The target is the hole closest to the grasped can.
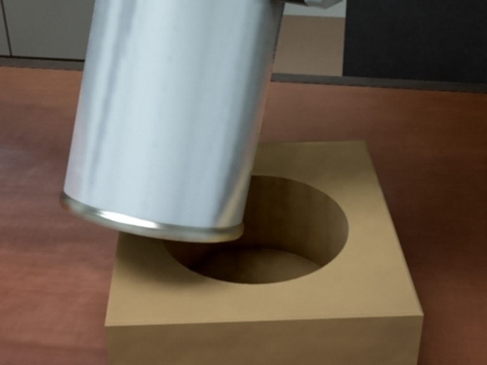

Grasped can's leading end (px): x=151, y=217
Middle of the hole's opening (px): x=254, y=224
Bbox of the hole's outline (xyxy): [160, 175, 348, 284]
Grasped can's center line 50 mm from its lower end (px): x=183, y=45
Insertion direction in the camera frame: [0.01, 0.85, 0.53]
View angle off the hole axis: 55 degrees
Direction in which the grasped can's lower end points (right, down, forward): [-0.19, 0.97, 0.13]
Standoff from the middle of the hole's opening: 12.2 mm
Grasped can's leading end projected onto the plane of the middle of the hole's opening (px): x=154, y=251
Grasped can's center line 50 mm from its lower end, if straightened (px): x=138, y=57
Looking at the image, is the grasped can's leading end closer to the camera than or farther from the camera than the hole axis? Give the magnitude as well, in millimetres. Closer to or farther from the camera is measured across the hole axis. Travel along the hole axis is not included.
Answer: Closer, 11.3 mm
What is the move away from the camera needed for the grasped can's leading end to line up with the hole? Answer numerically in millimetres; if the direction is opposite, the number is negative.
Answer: 11.3
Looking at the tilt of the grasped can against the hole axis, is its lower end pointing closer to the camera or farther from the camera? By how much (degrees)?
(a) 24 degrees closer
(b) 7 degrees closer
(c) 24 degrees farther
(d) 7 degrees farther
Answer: a
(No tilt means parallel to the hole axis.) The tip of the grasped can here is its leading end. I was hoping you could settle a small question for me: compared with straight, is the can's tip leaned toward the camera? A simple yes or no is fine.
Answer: Yes
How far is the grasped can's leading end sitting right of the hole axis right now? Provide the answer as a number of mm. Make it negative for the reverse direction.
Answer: -30.6
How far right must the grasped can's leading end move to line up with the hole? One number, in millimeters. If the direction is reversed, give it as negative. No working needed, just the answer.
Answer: 30.6
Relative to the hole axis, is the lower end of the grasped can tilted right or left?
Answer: Left
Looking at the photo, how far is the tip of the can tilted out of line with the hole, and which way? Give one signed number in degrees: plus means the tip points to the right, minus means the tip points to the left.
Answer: -13°
